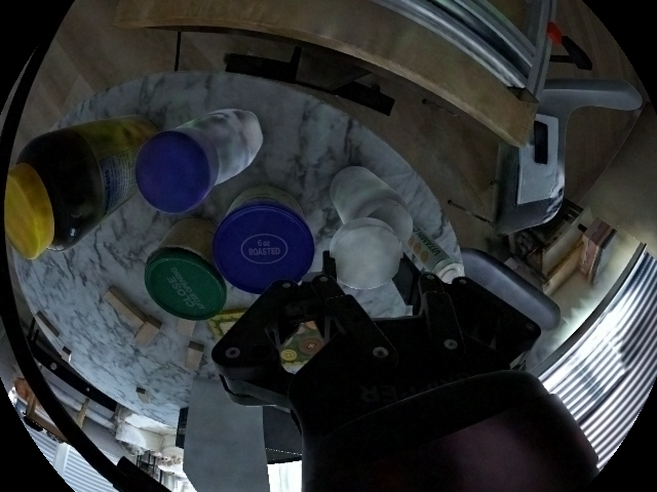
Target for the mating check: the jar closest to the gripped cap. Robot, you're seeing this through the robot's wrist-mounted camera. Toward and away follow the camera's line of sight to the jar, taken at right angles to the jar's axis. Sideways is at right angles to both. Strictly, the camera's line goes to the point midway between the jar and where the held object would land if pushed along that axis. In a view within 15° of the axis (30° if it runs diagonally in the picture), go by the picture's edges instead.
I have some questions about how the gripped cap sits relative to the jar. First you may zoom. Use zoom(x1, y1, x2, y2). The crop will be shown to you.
zoom(290, 170, 460, 340)
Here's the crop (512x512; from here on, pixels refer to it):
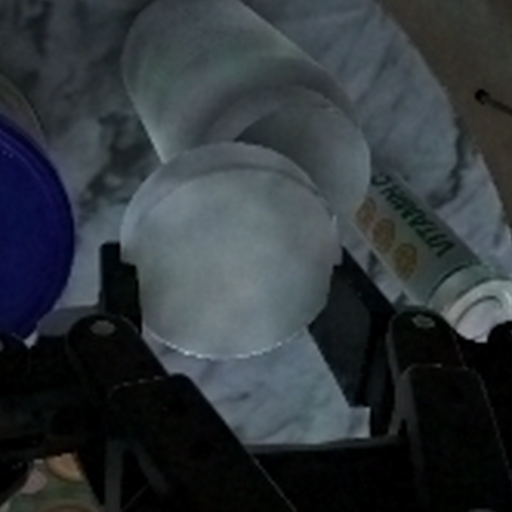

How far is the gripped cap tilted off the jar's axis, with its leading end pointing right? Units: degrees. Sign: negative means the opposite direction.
3

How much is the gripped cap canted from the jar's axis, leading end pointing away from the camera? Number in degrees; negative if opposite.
9
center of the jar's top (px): (294, 185)
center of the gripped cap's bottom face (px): (225, 240)
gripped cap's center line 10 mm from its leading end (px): (232, 261)
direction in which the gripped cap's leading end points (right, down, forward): [-0.03, -0.43, 0.90]
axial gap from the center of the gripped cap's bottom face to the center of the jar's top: 7.5 mm
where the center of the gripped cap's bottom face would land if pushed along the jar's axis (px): (216, 223)
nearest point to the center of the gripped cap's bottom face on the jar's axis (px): (306, 201)
